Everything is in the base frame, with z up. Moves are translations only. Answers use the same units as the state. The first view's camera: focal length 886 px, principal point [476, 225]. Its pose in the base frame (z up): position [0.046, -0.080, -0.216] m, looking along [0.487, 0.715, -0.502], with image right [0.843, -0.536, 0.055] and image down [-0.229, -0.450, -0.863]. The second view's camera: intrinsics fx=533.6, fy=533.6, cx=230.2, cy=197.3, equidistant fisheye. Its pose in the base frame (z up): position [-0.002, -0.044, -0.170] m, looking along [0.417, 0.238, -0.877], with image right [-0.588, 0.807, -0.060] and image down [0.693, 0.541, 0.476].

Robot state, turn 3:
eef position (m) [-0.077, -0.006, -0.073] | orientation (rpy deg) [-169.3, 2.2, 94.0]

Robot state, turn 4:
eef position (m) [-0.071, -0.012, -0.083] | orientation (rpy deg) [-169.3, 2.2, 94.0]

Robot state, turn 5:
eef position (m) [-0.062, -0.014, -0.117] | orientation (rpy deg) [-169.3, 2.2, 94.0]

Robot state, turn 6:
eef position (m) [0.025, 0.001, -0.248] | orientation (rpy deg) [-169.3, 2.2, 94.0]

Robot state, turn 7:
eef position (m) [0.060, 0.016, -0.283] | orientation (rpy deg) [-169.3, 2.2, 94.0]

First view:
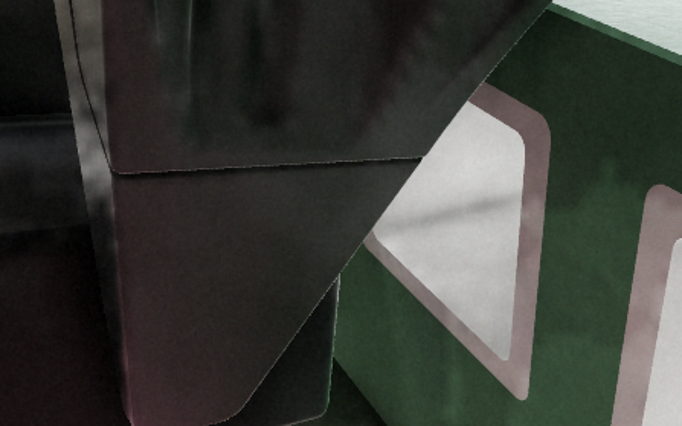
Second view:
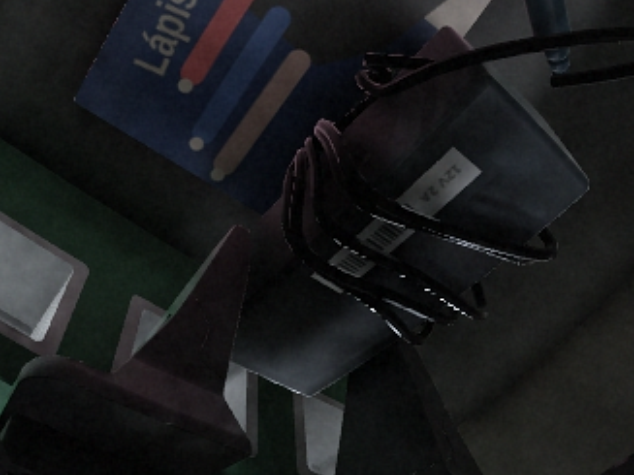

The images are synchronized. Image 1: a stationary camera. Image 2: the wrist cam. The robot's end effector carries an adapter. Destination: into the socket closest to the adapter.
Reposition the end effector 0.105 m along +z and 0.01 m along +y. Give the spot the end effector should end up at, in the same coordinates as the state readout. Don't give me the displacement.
[0.060, 0.026, -0.178]
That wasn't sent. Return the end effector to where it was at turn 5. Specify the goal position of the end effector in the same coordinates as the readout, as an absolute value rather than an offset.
[-0.062, -0.014, -0.117]
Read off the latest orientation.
[-169.3, 2.2, 94.0]
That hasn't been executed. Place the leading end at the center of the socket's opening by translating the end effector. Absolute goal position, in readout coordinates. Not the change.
[0.078, 0.006, -0.274]
